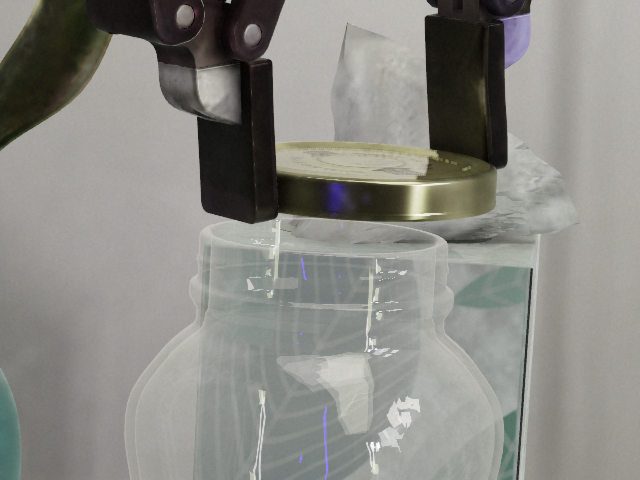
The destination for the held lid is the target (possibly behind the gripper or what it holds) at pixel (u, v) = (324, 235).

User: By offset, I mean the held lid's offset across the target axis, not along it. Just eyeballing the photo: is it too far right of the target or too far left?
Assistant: It's too far right.

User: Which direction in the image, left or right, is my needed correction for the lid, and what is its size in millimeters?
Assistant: Left, 7.4 mm

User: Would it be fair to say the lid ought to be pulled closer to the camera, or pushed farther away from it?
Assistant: pulled

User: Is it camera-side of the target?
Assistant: No.

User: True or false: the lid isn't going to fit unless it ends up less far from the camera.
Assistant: True
